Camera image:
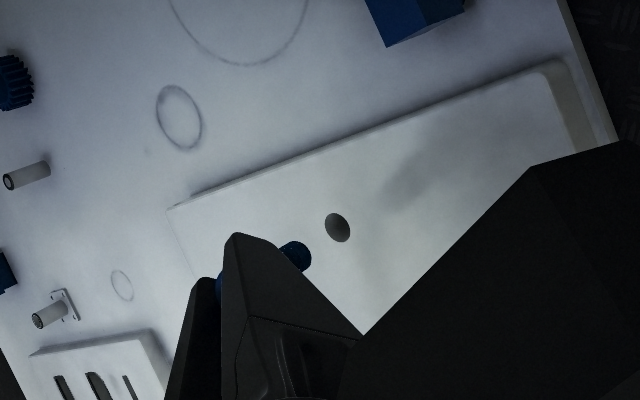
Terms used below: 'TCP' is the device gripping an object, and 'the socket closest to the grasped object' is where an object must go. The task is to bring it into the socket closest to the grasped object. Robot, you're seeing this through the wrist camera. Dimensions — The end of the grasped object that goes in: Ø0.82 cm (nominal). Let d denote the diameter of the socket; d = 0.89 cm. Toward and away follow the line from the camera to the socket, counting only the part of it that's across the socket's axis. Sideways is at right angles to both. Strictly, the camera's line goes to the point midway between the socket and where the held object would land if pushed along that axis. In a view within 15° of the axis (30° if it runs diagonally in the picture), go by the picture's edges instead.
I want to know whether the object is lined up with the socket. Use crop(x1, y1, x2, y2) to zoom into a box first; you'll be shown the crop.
crop(260, 130, 430, 300)
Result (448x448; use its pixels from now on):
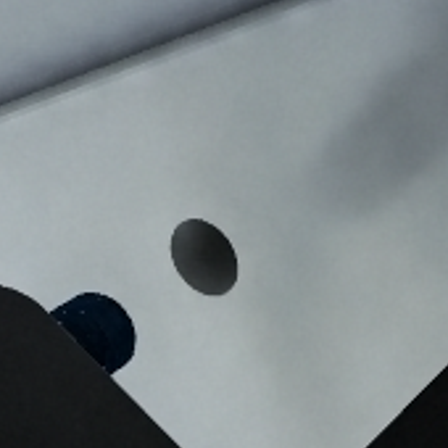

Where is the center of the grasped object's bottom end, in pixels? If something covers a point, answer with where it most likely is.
[98, 332]

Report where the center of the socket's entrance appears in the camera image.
[203, 258]

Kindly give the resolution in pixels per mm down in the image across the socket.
9.1

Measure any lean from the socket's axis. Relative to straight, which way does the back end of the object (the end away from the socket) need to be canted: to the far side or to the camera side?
Far side

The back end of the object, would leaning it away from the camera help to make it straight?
Yes

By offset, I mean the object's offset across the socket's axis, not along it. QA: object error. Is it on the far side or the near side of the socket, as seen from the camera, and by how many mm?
Near side, 10 mm

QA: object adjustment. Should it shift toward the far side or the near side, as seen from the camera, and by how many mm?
Far side, 10 mm
